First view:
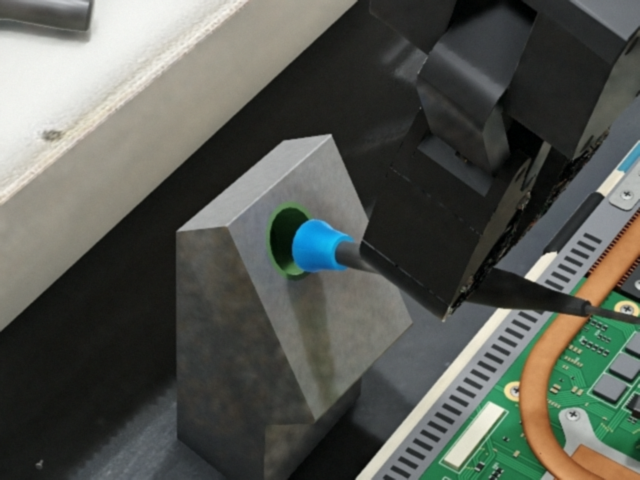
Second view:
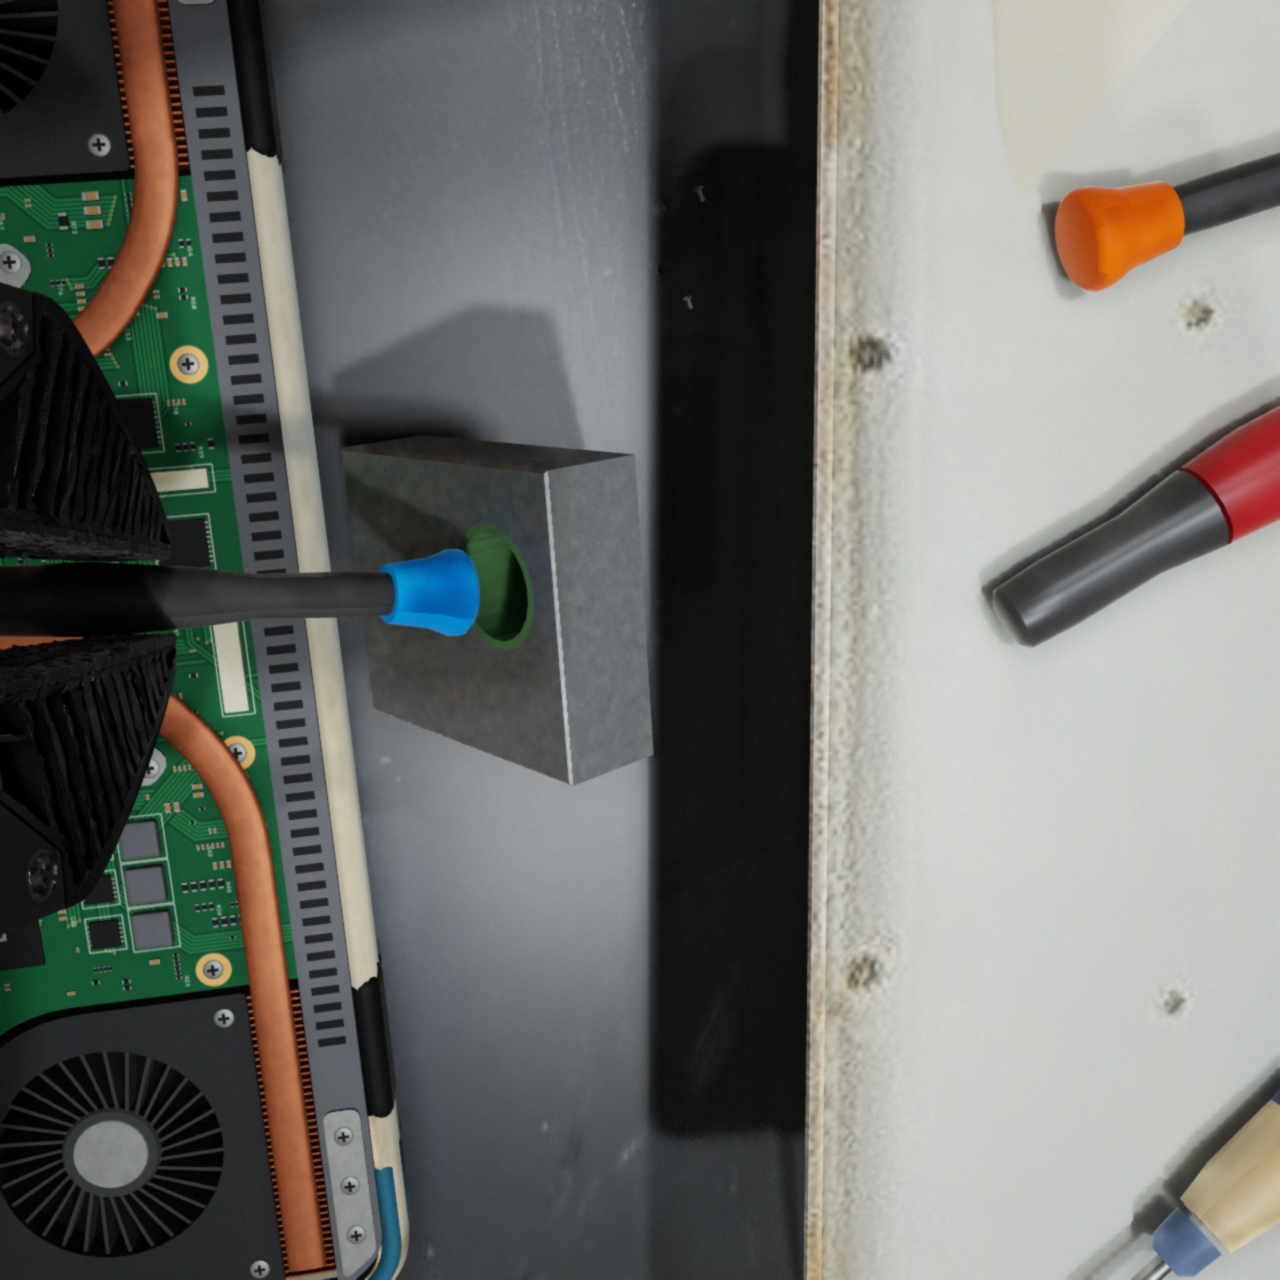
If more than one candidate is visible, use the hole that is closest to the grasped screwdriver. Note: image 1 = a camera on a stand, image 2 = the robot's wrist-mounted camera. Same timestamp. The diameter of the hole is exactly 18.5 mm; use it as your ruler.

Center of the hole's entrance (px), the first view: [292, 241]
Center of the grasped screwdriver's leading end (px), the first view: [308, 244]
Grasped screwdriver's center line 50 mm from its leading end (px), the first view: [443, 276]
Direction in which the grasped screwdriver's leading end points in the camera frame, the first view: [-0.70, -0.16, 0.69]
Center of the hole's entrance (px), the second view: [493, 587]
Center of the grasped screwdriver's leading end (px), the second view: [464, 592]
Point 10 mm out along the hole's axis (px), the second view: [443, 599]
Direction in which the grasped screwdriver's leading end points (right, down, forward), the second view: [0.85, -0.04, 0.53]
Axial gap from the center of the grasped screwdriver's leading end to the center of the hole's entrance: 4.9 mm
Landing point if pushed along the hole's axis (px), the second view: [487, 586]
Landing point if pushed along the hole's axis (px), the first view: [295, 246]

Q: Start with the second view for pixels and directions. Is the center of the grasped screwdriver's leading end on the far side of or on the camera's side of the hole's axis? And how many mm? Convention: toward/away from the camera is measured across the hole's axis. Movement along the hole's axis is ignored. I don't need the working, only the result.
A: Far side, 1.6 mm

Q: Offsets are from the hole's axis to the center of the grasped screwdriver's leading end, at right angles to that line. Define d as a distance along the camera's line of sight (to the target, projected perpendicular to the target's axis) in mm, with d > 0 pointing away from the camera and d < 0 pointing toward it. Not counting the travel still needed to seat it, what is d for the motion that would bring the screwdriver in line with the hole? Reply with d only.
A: -1.6

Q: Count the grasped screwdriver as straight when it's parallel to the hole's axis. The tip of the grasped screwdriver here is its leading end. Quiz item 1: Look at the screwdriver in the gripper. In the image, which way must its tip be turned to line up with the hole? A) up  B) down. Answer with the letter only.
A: A

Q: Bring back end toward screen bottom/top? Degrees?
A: Toward screen bottom, 11.8°

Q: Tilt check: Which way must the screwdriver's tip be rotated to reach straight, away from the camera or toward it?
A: The tip must be rotated 7.6° away from the camera.

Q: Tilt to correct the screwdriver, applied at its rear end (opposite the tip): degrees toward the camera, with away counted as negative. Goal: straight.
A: 7.6°
